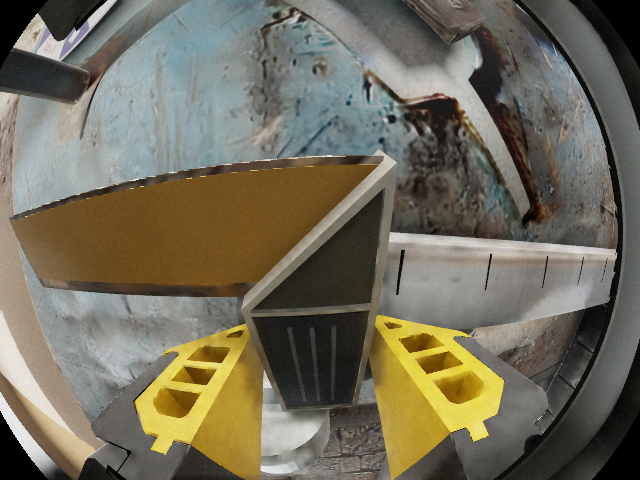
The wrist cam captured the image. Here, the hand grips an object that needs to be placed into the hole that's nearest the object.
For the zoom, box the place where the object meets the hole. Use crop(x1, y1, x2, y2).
crop(120, 100, 480, 460)
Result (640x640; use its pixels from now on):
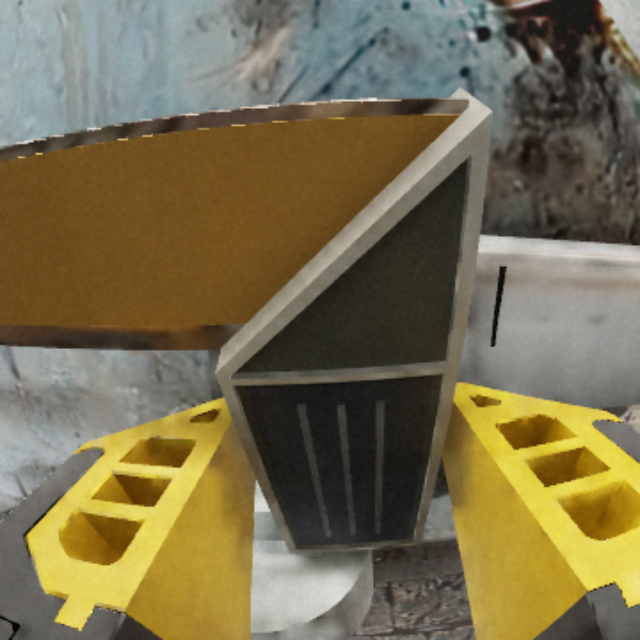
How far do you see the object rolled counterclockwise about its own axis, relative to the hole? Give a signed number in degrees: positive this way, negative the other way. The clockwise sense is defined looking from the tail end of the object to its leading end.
2
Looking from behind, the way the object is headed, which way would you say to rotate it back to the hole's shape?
Clockwise.
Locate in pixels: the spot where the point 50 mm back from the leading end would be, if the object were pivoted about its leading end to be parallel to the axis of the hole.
(340, 426)
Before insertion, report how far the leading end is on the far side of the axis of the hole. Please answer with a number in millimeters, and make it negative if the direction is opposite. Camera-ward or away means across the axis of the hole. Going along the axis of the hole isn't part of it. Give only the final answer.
-10.0
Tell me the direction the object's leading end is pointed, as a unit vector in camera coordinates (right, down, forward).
[0.03, 0.85, 0.53]
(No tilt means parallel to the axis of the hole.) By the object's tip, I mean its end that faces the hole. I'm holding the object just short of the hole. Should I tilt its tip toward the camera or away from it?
Toward the camera.
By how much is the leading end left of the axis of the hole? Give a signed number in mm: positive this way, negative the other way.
-29.7
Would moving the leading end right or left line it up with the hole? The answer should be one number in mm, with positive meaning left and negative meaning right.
29.7
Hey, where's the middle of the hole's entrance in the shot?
(257, 532)
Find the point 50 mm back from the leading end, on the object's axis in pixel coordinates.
(345, 450)
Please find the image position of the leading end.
(353, 530)
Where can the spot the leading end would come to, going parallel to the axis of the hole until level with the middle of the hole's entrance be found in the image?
(354, 535)
